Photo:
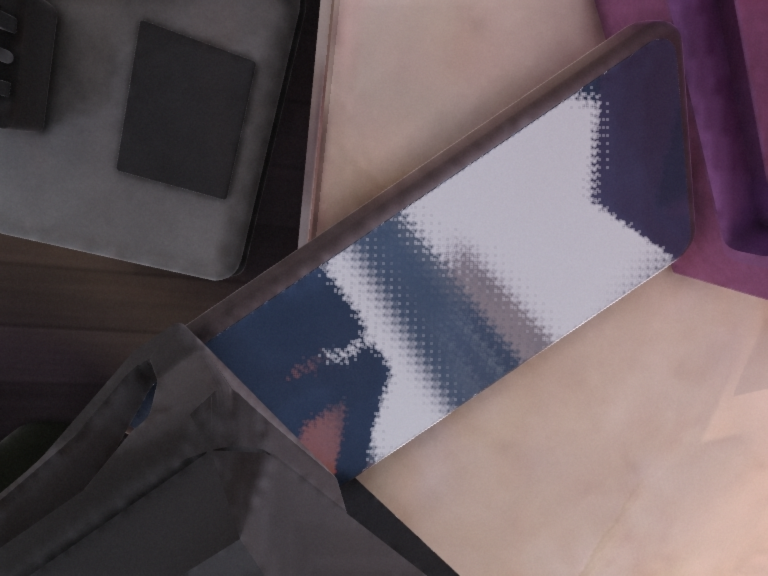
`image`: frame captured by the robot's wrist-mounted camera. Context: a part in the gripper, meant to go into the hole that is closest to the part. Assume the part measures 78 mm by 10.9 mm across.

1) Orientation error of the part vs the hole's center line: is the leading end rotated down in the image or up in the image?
up

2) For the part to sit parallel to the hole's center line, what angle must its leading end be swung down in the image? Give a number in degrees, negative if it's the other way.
3

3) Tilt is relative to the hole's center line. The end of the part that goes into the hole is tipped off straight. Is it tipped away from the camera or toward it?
toward

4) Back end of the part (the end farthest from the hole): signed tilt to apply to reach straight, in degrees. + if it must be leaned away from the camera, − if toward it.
-3°

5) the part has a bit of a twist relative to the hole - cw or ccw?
cw

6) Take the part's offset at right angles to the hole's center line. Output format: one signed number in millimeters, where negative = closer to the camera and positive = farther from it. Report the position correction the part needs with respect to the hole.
-10.6

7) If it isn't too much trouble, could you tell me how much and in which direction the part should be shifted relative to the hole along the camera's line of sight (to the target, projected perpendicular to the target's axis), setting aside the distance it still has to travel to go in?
10.6 mm toward the camera
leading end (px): [679, 144]
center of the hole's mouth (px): [724, 124]
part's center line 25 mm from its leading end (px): [608, 191]
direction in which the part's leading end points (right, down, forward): [0.83, -0.56, 0.00]
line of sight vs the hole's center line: 46 degrees
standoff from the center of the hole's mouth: 4.8 mm
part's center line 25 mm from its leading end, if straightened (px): [608, 187]
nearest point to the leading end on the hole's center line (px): [710, 133]
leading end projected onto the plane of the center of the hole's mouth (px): [692, 135]
